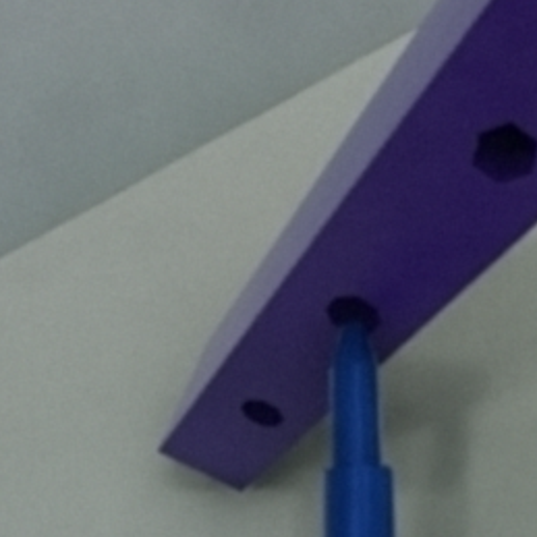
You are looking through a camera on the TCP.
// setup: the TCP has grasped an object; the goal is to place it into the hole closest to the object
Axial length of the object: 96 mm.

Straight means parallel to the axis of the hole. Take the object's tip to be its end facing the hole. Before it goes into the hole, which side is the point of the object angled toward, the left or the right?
It's angled toward the left.
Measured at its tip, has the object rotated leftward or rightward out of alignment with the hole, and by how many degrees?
Leftward, 19°
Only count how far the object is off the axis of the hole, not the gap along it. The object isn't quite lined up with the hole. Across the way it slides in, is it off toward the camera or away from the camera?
away
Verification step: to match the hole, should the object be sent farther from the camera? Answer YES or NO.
NO
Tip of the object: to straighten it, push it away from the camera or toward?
Away
